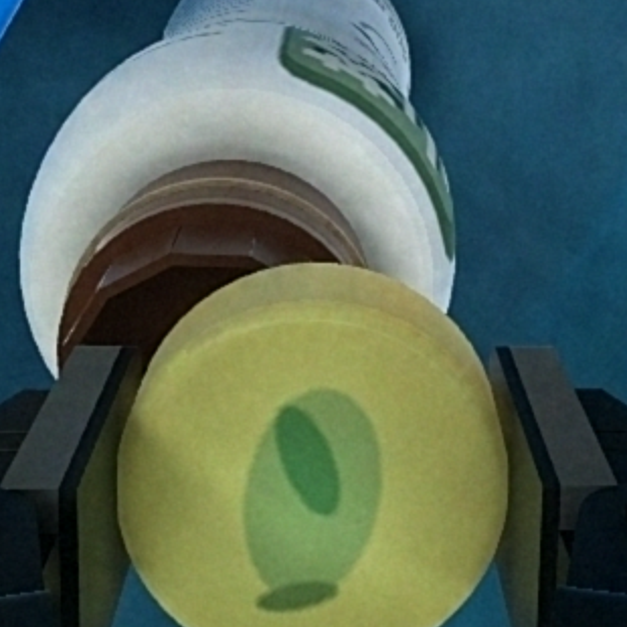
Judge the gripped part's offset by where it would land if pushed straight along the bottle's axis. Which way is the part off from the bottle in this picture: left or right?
right
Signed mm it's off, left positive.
-12.7 mm
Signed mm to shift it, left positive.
12.7 mm
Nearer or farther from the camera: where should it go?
nearer
